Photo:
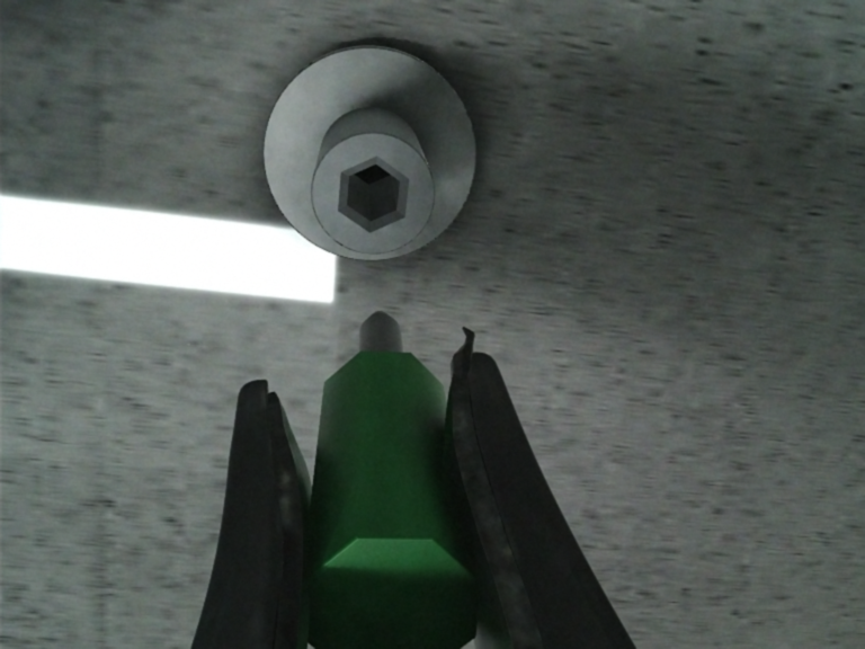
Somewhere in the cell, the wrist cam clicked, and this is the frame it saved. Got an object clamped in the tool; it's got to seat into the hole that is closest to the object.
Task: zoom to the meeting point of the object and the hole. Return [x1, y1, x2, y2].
[190, 0, 620, 430]
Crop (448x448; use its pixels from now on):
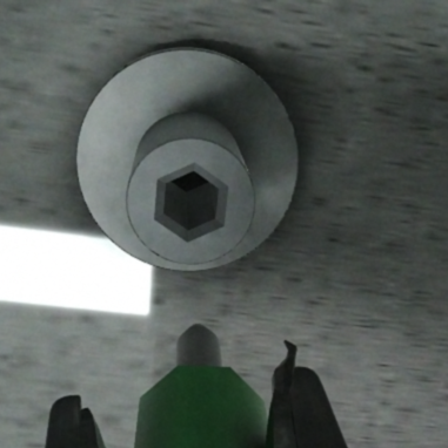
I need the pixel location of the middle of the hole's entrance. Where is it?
[191, 203]
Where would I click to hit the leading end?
[197, 331]
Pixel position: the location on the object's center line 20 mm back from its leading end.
[199, 382]
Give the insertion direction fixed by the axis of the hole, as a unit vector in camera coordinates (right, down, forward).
[-0.08, -0.38, 0.92]
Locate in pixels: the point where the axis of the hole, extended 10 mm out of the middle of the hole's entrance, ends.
[192, 217]
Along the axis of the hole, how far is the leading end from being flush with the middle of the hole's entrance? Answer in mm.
Hard to tell when looking along the axis: probably 5 to 20 mm. A side view would settle it.
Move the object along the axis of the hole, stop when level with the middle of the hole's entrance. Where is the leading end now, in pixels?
[196, 309]
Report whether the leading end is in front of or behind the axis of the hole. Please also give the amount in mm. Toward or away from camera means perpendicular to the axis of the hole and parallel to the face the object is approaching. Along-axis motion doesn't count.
Behind, 19.1 mm
